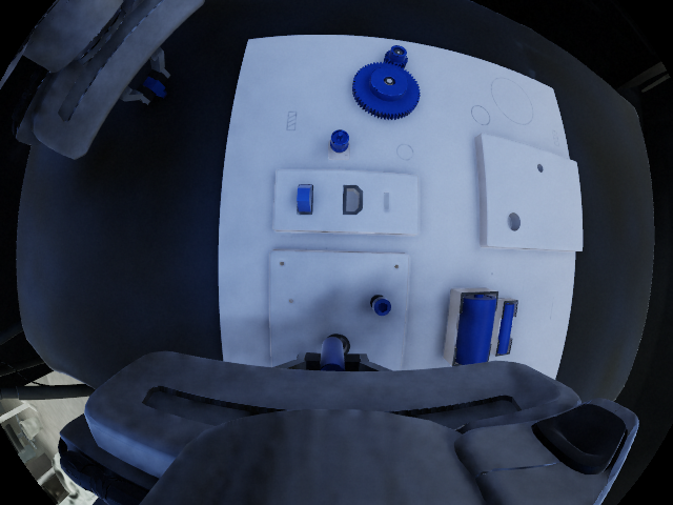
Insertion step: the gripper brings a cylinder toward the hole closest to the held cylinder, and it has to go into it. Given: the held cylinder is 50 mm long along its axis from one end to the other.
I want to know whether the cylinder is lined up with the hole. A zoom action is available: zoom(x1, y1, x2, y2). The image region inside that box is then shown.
zoom(270, 280, 380, 390)
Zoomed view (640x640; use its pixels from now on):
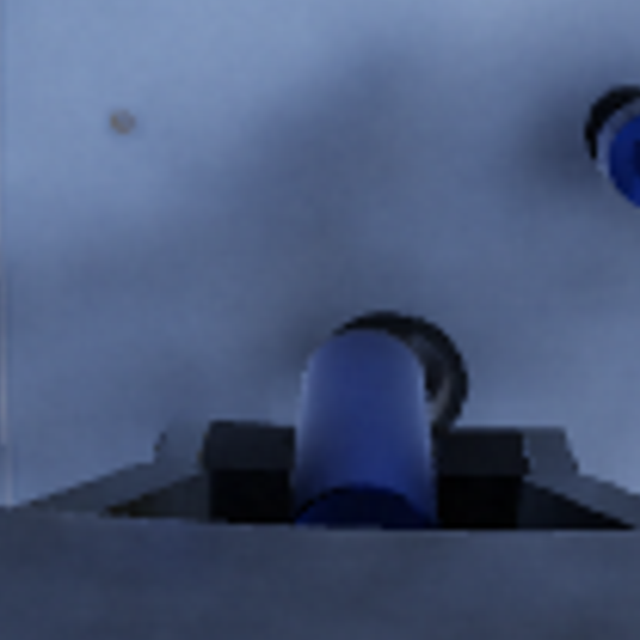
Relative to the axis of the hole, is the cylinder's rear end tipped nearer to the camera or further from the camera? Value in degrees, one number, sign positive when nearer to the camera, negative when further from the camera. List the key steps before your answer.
If it were straight, the cylinder would be seen about 22° from end-on
It's seen about 21° from end-on
Its rear end leans 22 - 21 = 1° nearer to the camera, so its leading end points further from the camera
=> 1
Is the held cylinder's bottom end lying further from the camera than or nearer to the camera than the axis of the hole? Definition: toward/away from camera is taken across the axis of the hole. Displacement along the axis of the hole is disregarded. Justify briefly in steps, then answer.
Leading end at [363, 382], hole at [389, 386]
Gap along the axis ≈ 8.2 mm
Pushed straight in, it lands at [363, 361]
Its miss has a component of 25.5 px nearer to the camera
Scale that way ≈ 6.51 px/mm
Offset = 25.5 / 6.51 = 3.9 mm
=> Nearer
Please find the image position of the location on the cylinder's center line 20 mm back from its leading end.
[363, 441]
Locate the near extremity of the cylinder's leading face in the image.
[361, 327]
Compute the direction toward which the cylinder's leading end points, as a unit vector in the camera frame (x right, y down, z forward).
[-0.01, -0.01, 1.00]
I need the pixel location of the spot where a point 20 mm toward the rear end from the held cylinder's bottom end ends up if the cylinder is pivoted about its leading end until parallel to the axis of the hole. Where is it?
[364, 442]
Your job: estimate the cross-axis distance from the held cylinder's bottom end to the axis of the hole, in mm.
5.3
